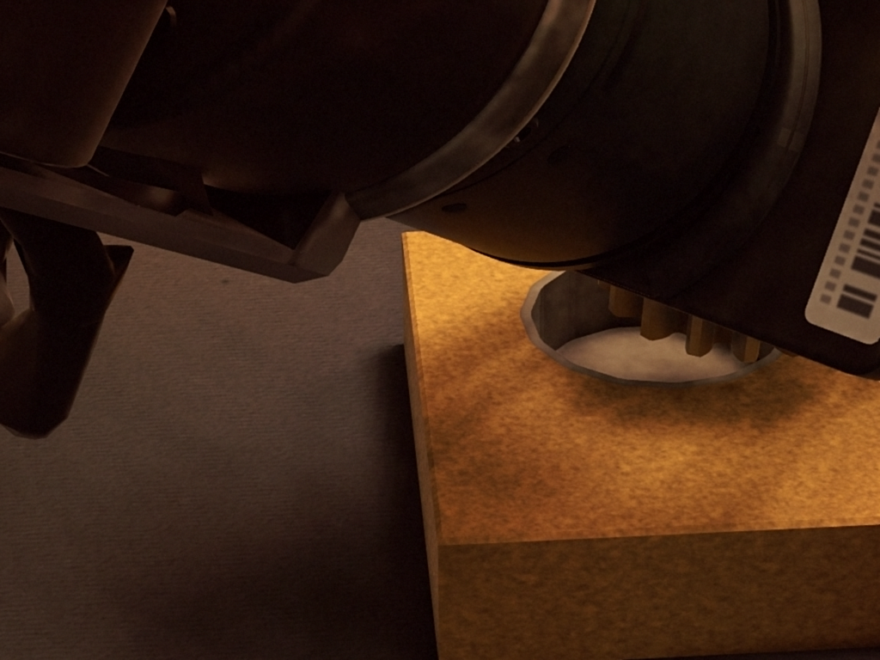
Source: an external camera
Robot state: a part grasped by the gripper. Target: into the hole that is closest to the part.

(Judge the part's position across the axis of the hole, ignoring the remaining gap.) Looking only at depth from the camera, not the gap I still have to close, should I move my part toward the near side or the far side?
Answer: Toward the far side.
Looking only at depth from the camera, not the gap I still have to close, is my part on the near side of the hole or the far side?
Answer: It's on the near side.
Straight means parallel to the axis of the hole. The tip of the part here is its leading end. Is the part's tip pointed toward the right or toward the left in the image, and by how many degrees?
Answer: Toward the left, 3.4°
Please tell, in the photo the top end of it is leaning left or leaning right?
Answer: right
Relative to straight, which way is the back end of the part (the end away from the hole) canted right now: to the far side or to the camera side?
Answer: Camera side
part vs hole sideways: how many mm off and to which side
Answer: 11.2 mm, right
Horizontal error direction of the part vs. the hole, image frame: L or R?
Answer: R
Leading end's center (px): (726, 292)
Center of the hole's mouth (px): (658, 314)
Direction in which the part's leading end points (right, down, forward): [-0.05, 0.84, 0.54]
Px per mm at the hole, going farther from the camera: 3.0
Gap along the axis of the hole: 10.9 mm
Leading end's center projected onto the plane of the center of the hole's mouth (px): (723, 348)
